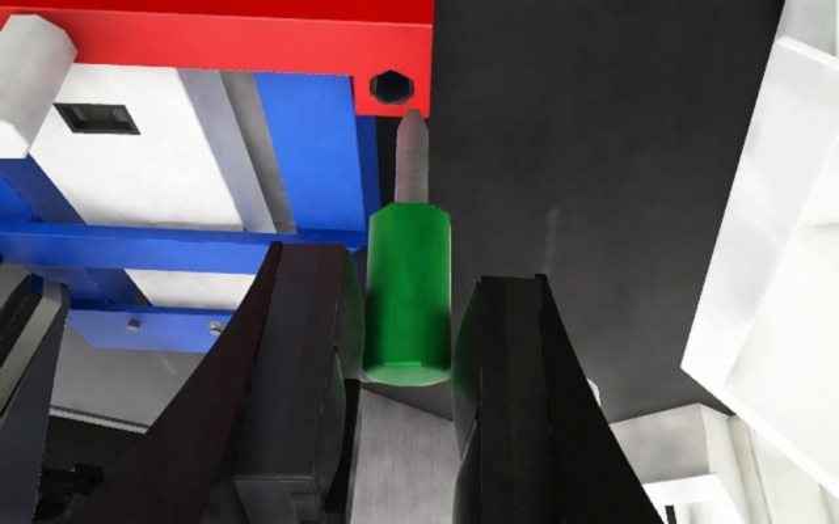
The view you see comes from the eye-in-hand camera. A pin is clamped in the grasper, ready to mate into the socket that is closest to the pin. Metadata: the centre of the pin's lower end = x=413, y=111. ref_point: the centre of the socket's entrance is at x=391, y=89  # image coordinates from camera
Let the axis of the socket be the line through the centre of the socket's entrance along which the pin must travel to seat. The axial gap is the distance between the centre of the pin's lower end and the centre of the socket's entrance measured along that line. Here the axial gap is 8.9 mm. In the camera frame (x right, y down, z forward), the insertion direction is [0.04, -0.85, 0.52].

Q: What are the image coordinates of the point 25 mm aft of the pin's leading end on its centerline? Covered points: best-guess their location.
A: x=410, y=223
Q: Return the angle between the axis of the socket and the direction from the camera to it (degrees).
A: 43
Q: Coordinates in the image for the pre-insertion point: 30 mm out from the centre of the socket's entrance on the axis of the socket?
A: x=381, y=204
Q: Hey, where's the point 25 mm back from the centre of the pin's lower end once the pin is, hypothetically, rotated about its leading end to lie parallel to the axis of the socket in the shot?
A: x=406, y=214
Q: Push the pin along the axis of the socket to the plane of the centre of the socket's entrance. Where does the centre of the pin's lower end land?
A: x=415, y=79
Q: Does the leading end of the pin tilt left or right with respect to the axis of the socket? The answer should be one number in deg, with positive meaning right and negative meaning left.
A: -2
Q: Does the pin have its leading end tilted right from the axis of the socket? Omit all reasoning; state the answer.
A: No
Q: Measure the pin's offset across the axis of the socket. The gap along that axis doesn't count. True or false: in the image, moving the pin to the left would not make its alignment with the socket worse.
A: True
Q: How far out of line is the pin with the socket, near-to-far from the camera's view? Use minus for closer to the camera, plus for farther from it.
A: -3.1 mm
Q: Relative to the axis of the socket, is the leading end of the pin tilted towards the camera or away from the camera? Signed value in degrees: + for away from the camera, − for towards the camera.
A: -7
